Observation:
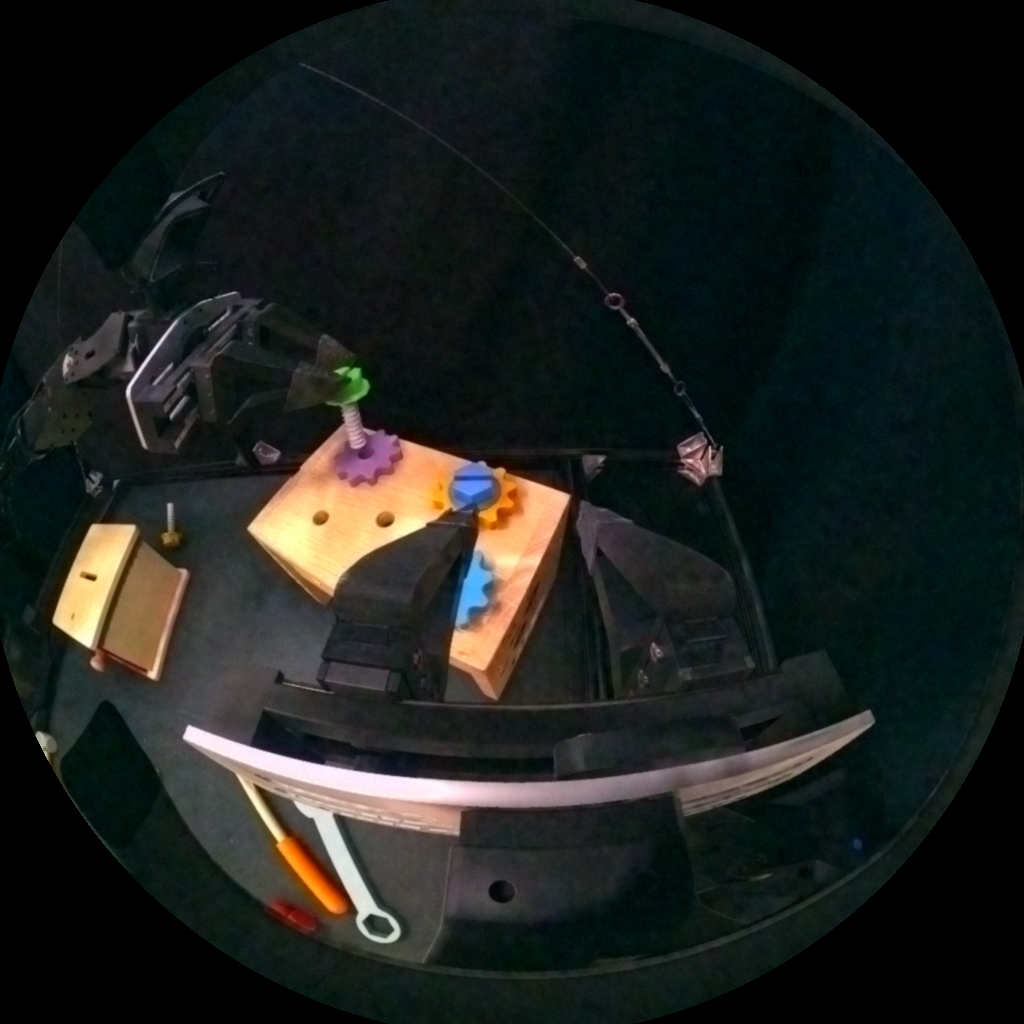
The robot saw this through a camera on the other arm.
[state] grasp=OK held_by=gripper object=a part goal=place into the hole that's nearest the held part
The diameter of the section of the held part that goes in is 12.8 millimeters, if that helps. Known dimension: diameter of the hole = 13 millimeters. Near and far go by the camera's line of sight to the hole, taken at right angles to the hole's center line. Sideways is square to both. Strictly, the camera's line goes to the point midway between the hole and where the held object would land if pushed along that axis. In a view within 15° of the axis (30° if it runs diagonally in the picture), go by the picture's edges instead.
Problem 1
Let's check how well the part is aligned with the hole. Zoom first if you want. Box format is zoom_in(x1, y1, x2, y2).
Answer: zoom_in(310, 370, 410, 470)
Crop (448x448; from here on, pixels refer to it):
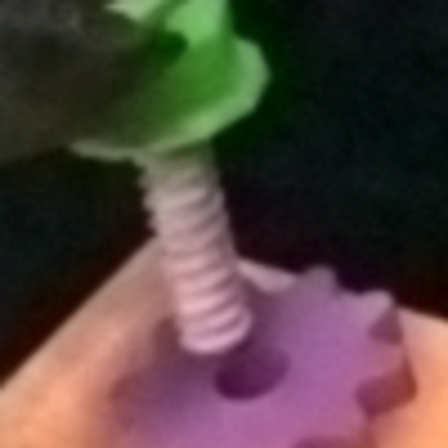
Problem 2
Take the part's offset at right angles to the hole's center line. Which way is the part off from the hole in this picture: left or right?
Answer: left
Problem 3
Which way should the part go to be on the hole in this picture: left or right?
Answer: right
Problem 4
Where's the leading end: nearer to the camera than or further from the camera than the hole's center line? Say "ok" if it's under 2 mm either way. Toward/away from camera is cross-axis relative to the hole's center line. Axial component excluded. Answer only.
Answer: Further
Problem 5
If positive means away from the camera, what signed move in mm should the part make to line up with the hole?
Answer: -5.5 mm
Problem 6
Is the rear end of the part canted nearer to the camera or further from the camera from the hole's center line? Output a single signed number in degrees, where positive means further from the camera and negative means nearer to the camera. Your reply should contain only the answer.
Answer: 1
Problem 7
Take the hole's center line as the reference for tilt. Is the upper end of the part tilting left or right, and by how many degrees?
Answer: Right, 6 degrees
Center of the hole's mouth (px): [251, 371]
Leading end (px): [214, 340]
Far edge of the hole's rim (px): [242, 349]
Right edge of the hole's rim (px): [288, 355]
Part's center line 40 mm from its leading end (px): [164, 136]
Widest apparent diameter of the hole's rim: 79 px
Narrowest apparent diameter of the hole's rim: 49 px
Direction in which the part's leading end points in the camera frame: [-0.07, 0.66, 0.75]
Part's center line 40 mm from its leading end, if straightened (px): [139, 149]
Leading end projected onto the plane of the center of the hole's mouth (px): [223, 362]
